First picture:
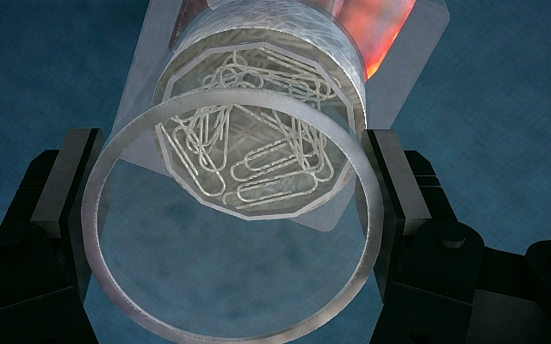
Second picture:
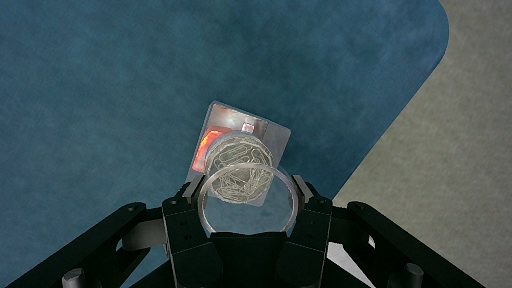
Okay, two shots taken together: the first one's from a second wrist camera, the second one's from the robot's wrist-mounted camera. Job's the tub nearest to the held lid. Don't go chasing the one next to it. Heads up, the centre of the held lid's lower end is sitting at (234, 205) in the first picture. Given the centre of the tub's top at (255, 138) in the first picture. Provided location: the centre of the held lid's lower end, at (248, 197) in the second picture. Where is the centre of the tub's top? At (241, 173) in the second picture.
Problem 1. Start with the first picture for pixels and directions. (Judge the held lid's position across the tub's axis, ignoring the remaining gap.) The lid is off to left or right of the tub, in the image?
Left
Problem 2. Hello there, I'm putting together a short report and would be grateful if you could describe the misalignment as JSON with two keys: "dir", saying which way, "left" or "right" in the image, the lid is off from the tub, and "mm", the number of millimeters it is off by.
{"dir": "left", "mm": 0.9}
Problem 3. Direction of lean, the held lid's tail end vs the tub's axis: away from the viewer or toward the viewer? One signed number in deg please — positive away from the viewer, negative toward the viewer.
-8.5
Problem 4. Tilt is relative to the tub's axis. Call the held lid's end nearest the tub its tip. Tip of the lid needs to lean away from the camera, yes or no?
No
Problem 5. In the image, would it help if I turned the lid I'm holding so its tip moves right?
Yes
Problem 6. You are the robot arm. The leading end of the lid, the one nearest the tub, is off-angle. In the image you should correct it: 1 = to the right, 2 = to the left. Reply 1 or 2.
1
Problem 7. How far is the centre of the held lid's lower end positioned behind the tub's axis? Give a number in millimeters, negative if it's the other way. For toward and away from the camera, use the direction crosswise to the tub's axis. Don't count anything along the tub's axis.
-2.7
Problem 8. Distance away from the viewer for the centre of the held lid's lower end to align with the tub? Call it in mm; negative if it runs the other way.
2.7
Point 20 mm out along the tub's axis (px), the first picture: (245, 178)
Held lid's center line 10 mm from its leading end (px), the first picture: (234, 228)
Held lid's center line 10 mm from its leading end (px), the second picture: (248, 206)
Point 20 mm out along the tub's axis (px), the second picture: (244, 183)
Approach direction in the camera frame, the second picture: [-0.19, -0.23, 0.95]
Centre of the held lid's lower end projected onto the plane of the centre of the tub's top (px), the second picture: (241, 176)
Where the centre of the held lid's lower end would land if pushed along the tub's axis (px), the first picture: (254, 129)
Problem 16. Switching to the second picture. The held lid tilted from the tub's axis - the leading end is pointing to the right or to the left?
Right
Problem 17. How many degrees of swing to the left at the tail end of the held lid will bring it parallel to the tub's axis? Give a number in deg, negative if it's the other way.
-10.5
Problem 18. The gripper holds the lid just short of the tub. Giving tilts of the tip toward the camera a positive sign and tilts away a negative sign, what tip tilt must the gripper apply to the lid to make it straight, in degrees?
-3.9°
